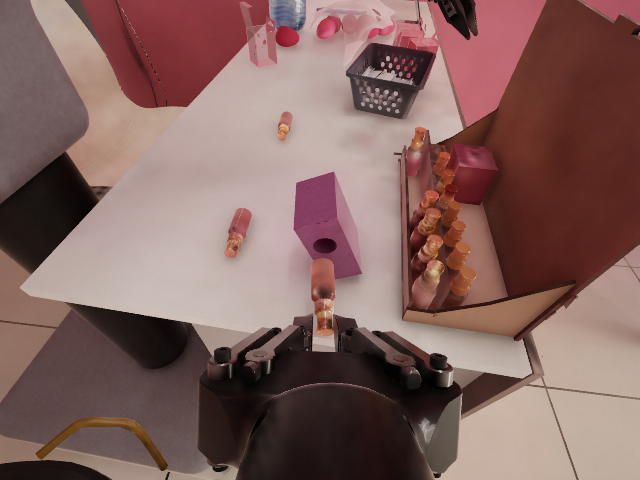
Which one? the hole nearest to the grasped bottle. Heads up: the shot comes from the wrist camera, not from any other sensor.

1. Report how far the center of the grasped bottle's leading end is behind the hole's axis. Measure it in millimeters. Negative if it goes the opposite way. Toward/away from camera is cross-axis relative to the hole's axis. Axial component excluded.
7
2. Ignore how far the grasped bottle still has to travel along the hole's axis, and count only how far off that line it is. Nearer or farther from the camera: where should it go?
nearer
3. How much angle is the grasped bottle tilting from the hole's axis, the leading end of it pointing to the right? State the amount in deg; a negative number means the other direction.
-1.2
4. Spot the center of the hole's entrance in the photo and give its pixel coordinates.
[324, 246]
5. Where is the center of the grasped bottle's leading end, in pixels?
[321, 263]
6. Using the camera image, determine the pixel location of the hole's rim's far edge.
[325, 253]
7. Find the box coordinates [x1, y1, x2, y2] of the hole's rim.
[312, 238, 336, 253]
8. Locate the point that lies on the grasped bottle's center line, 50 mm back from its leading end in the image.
[324, 321]
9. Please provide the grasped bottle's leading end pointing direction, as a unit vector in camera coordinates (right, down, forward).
[-0.03, -0.77, 0.64]
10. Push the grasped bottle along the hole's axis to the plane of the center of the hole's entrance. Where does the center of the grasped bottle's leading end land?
[321, 251]
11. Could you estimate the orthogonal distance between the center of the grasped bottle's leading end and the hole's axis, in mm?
7 mm
